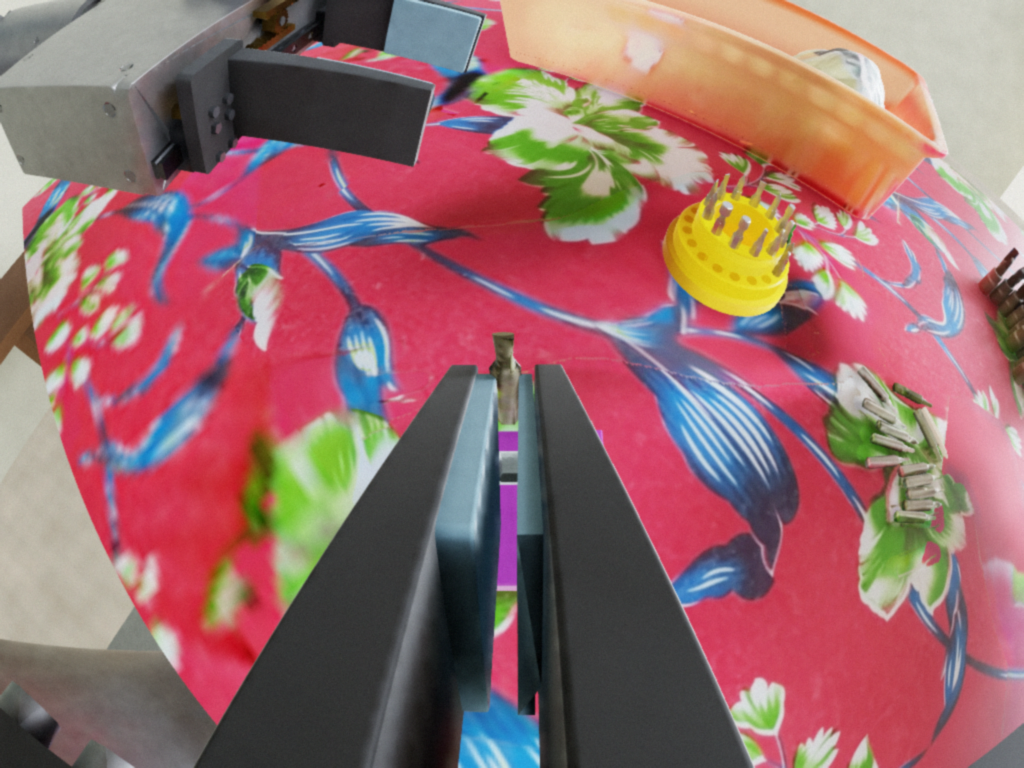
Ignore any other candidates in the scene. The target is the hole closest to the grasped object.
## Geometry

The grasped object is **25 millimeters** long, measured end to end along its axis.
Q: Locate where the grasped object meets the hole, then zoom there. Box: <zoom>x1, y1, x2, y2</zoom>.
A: <zoom>340, 290, 600, 550</zoom>
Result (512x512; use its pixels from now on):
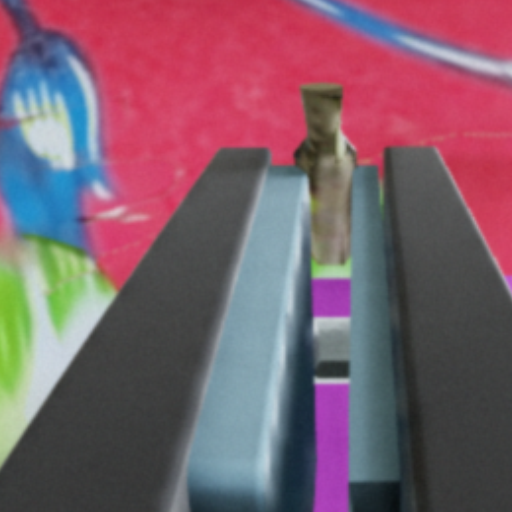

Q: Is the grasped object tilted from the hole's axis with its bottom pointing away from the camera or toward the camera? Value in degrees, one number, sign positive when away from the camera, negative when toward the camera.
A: -1.7

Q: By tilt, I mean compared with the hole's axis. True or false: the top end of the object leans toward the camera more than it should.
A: False

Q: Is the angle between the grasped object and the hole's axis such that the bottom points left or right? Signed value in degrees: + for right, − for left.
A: 0.7

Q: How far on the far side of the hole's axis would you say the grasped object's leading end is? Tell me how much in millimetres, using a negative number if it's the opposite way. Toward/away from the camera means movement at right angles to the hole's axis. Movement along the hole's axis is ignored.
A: 4

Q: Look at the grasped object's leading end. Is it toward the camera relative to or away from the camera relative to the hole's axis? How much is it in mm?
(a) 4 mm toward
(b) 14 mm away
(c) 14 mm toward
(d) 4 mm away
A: d

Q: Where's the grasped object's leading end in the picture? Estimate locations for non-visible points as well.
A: (331, 248)

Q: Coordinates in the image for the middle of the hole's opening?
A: (334, 349)

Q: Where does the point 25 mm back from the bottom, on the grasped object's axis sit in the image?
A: (321, 86)

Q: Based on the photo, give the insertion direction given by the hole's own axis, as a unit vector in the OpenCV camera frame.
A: [0.01, 0.46, 0.89]

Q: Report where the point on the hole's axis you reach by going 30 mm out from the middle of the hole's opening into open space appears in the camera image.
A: (330, 232)

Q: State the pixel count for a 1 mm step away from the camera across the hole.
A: 9.0

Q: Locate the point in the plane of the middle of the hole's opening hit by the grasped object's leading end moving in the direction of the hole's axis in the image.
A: (333, 312)

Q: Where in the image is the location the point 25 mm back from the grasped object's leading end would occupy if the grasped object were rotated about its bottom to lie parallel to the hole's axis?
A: (326, 95)
